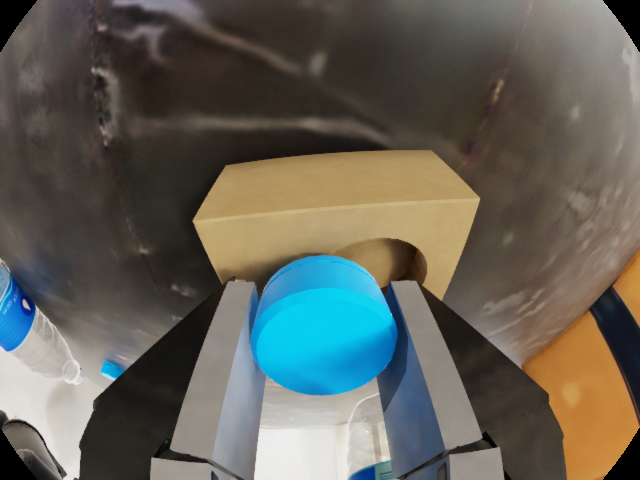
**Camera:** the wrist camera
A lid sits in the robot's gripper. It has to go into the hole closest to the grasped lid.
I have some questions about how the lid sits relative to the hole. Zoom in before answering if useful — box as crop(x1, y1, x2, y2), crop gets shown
crop(130, 110, 500, 480)
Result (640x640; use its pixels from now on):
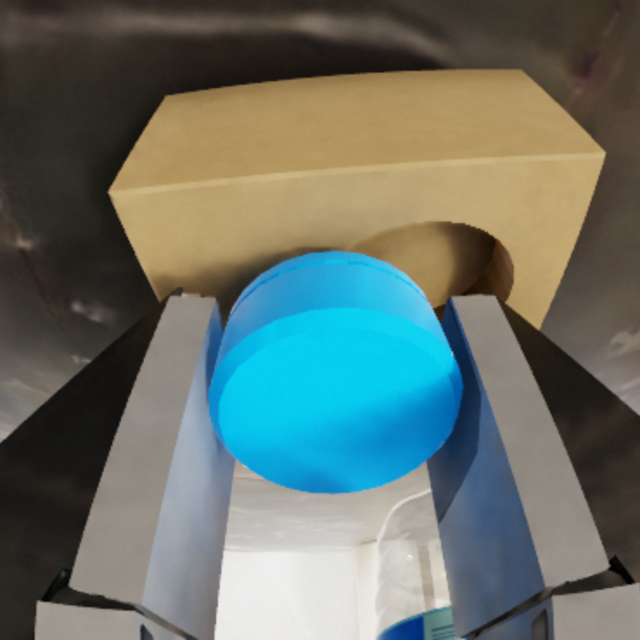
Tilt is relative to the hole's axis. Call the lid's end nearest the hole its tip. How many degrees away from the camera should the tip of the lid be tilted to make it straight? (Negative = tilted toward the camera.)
-21°
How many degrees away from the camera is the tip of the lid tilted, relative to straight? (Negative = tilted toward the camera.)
21°
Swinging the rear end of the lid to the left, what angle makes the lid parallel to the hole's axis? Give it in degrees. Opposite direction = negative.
+3
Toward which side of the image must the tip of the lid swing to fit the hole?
Right
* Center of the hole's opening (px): [416, 300]
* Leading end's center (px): [331, 347]
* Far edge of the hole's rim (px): [418, 354]
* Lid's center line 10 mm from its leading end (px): [335, 394]
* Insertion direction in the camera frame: [-0.05, -0.64, 0.76]
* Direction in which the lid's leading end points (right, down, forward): [-0.04, -0.33, 0.94]
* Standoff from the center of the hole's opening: 7 mm
